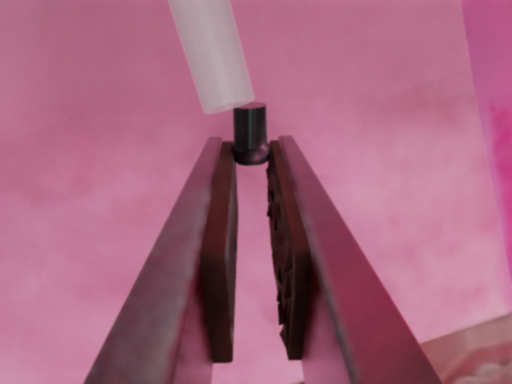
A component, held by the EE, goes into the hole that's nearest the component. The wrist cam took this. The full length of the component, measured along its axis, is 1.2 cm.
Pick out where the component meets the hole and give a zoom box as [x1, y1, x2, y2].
[180, 70, 290, 180]
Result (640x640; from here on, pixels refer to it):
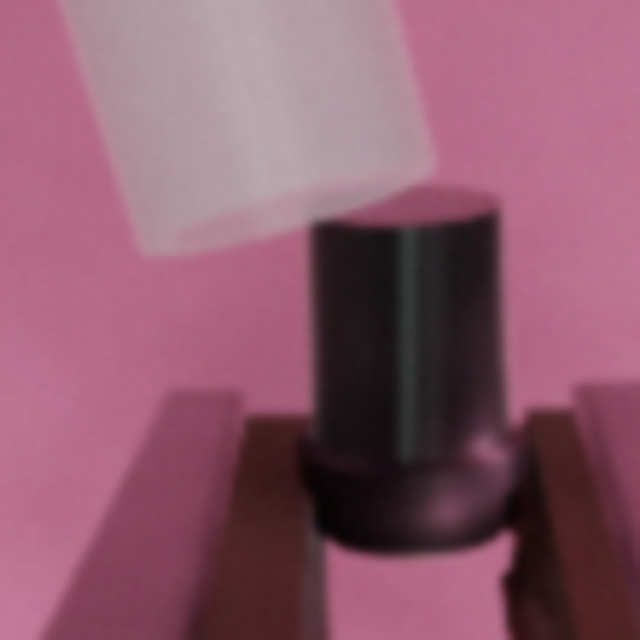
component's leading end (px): [403, 204]
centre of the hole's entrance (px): [287, 207]
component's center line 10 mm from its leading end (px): [412, 476]
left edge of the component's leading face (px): [301, 209]
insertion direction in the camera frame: [-0.25, -0.89, -0.39]
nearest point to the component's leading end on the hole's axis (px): [304, 265]
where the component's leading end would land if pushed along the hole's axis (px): [389, 152]
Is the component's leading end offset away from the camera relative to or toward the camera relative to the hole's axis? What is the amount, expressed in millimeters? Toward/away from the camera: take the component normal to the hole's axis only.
7.2 mm away
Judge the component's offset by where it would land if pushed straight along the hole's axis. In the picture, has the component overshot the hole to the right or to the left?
It has overshot to the right.
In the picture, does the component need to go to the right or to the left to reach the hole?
It needs to go to the left.
